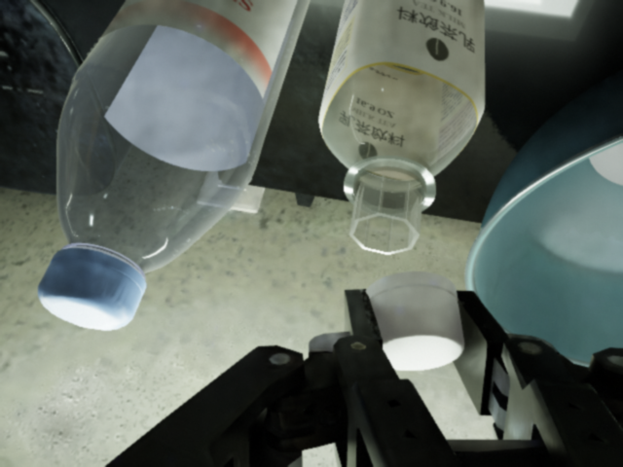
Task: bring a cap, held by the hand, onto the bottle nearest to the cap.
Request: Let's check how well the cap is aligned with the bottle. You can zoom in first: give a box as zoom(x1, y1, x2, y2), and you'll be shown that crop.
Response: zoom(310, 140, 570, 400)
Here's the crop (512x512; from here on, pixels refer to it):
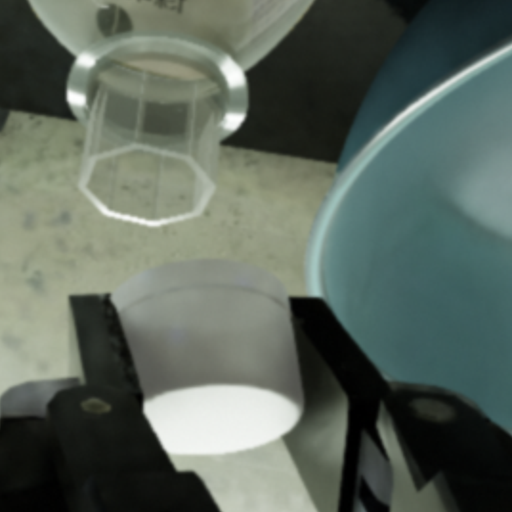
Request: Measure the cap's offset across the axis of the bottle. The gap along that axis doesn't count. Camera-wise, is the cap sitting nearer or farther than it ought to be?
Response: farther
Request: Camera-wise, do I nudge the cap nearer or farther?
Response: nearer
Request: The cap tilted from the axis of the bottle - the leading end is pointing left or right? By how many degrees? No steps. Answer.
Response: left, 9.7°
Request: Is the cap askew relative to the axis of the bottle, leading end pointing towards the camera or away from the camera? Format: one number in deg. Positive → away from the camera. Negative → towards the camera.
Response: +1.3
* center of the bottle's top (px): [145, 186]
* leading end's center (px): [195, 306]
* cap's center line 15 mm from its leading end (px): [206, 391]
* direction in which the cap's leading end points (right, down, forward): [0.01, -0.80, 0.60]
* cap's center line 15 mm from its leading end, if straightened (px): [189, 391]
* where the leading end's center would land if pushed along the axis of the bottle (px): [203, 203]
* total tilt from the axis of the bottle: 9.8°
